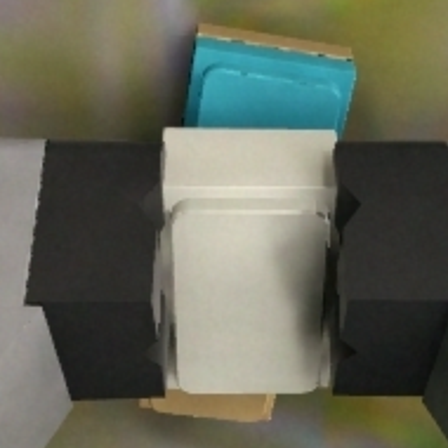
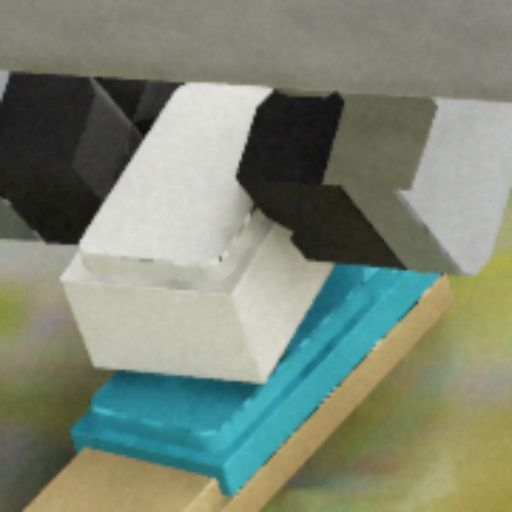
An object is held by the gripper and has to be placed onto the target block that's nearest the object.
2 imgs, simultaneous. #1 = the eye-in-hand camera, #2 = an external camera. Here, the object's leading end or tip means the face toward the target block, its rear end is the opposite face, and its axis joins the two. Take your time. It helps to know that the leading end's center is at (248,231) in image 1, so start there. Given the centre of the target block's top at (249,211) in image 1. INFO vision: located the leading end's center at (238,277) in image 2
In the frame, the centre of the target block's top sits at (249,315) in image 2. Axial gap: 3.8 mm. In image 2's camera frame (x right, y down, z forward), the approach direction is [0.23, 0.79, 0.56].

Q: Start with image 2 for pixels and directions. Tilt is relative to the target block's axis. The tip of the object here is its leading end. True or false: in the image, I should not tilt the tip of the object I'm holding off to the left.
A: False

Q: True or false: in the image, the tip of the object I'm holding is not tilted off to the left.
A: True

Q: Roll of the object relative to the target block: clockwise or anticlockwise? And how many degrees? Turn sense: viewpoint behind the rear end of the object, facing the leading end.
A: 9 degrees anticlockwise

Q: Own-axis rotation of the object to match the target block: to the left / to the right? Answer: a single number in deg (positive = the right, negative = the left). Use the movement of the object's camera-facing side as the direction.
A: -9

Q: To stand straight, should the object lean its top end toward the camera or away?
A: away

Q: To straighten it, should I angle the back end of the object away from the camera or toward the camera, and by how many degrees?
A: Away from the camera, 4 degrees

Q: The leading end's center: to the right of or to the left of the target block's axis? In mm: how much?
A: 0.1 mm left

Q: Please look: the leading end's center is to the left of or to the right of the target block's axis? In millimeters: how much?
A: 0.1 mm left
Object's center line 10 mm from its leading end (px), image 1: (249,298)
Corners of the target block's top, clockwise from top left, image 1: (202,65), (346,88), (289,336), (161,320)
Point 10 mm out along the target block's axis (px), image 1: (249,265)
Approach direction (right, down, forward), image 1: [-0.06, -0.48, 0.87]
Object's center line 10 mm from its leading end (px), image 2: (204,184)
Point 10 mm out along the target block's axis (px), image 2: (221,215)
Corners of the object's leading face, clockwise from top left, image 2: (212,175), (380,188), (264,384), (93,368)
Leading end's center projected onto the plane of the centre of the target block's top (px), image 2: (248,315)
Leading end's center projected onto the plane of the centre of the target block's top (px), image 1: (248,211)
